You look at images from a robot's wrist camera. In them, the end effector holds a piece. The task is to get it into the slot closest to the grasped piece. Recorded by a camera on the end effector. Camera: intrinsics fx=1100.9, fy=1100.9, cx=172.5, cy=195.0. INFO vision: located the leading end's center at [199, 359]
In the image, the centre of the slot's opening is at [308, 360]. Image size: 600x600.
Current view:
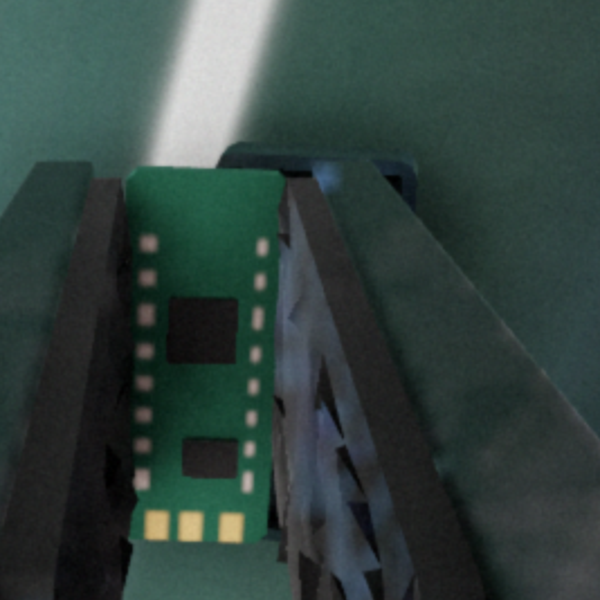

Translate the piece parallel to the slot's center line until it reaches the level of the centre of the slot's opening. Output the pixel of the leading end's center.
[223, 311]

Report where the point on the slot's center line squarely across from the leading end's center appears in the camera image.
[293, 413]

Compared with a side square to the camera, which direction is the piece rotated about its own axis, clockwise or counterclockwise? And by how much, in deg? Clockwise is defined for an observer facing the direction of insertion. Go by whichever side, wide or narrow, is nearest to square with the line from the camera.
Clockwise, 5 degrees

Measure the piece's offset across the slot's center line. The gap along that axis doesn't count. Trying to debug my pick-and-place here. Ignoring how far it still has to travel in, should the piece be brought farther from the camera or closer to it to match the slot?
Farther

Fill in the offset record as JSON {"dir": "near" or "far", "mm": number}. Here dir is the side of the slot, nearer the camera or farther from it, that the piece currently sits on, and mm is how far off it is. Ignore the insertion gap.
{"dir": "near", "mm": 1.2}

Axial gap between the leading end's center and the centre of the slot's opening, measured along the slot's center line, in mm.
9.3 mm

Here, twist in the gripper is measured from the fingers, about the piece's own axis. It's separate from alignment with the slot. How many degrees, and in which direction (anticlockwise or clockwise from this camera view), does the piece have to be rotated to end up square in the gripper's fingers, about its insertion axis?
2°, anticlockwise

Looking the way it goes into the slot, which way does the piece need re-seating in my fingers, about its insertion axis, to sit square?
Counterclockwise

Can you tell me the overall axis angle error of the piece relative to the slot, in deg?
13 degrees
